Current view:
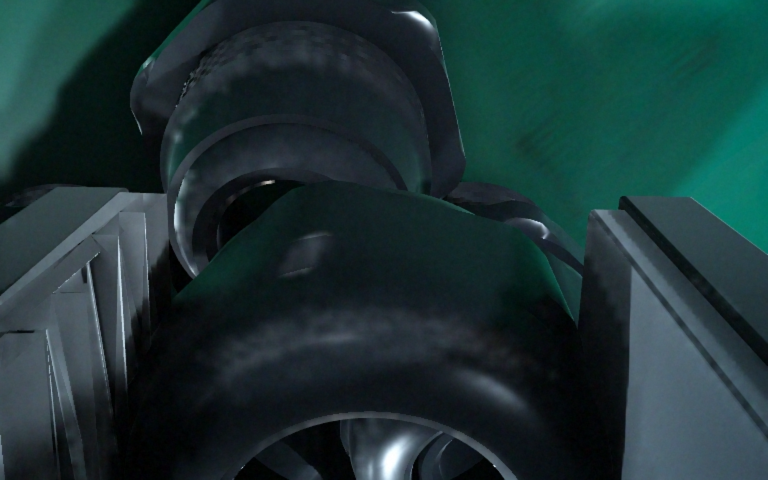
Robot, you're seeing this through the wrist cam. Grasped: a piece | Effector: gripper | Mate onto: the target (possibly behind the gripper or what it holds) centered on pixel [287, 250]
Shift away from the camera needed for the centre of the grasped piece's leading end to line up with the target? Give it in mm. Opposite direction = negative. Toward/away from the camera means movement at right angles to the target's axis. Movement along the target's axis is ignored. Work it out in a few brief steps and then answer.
Leading end at x=370, y=362, target at x=287, y=250
Gap along the axis ≈ 9.8 mm
Pushed straight on, it lands at x=369, y=302
Its miss has a component of 47.2 px away from the camera
Scale that way ≈ 7.43 px/mm
Offset = 47.2 / 7.43 = 6.4 mm
Answer: -6.4
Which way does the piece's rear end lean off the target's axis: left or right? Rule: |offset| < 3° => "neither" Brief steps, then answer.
Leading end at x=370, y=362
10 mm back along its center line: x=369, y=420
If it were straight, that would be at x=370, y=437
The difference has a component of 2.5 px left
At about 10.97 px/mm, that's 2.5 / 10.97 = 0.2 mm
Its rear end leans asin(0.2 / 10) = 1° that way, so its leading end points right
Answer: neither
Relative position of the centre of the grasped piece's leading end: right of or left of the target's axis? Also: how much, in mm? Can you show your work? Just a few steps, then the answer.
Leading end at x=370, y=362, target at x=287, y=250
Gap along the axis ≈ 9.8 mm
Pushed straight on, it lands at x=369, y=302
Its miss has a component of 84.5 px right
Scale that way ≈ 9.28 px/mm
Offset = 84.5 / 9.28 = 9.1 mm
Answer: Right, 9.1 mm
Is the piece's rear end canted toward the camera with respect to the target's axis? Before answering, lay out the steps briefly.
Leading end at x=370, y=362
10 mm back along its center line: x=369, y=420
If it were straight, that would be at x=370, y=437
The difference has a component of 14.7 px toward the camera
At about 7.76 px/mm, that's 14.7 / 7.76 = 1.9 mm
Its rear end leans asin(1.9 / 10) = 11° that way, so its leading end points away from the camera
Answer: Yes
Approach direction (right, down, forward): [-0.02, -0.56, 0.83]
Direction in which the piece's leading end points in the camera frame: [-0.01, -0.40, 0.92]
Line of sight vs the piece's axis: 31°
